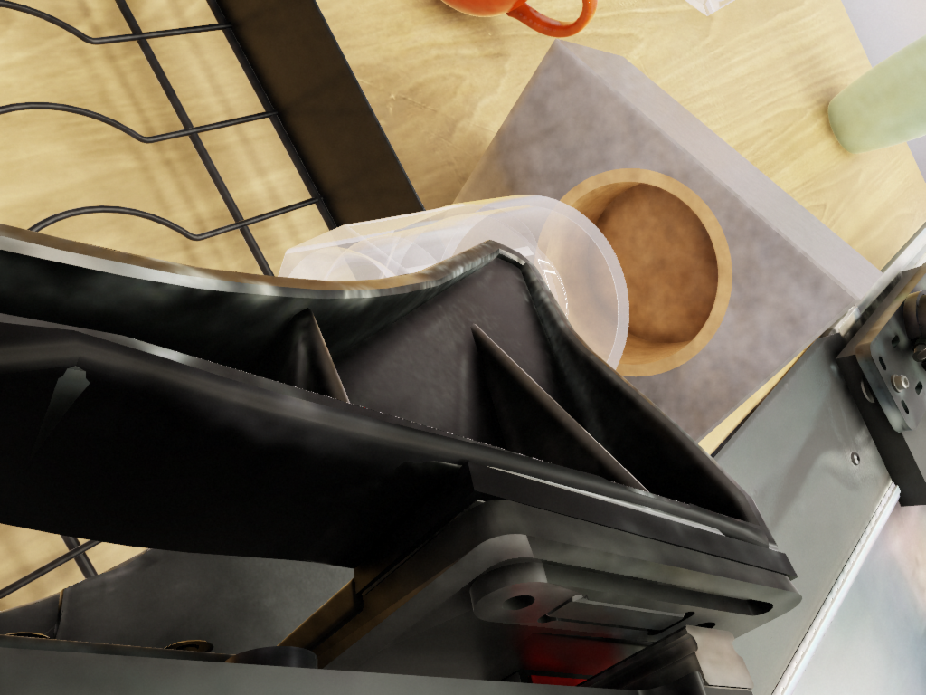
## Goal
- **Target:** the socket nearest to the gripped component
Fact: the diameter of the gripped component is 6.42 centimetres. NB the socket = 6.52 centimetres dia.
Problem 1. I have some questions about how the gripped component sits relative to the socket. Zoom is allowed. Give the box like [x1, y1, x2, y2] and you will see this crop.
[370, 10, 870, 510]
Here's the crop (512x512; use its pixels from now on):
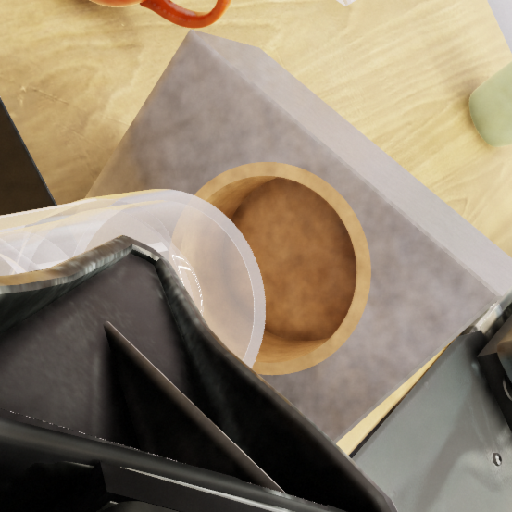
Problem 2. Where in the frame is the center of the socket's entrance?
(261, 271)
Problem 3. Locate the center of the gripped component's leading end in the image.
(157, 306)
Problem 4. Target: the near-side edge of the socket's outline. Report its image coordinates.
(351, 241)
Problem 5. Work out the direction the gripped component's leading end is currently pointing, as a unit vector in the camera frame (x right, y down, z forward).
[0.58, -0.13, 0.80]
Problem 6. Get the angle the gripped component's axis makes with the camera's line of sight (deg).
31.5
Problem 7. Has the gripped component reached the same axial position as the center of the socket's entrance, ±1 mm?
no
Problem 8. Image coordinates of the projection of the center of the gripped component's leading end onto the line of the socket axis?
(165, 303)
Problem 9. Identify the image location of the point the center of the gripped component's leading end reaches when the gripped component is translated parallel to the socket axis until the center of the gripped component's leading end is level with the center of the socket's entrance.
(254, 274)
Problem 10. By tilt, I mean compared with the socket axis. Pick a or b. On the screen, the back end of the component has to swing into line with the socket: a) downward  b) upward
a
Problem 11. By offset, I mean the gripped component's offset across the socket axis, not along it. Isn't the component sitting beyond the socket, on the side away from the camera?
Yes
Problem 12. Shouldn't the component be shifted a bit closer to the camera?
Yes
